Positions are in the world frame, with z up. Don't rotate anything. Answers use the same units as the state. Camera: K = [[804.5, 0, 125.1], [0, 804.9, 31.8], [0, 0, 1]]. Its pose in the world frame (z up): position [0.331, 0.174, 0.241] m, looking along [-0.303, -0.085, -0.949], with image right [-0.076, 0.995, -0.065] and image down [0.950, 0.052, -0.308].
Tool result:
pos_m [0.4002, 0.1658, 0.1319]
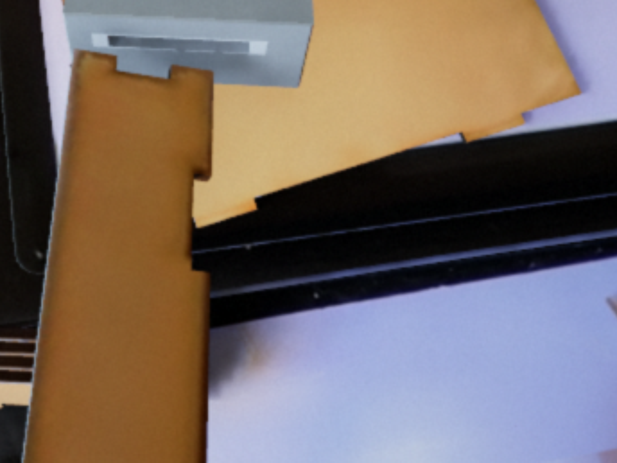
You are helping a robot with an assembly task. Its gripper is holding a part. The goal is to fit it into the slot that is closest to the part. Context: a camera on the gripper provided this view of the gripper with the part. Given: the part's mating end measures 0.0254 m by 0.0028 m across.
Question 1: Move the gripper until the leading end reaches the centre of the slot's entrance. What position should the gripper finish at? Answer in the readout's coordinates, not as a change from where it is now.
[0.3954, 0.1719, 0.1292]
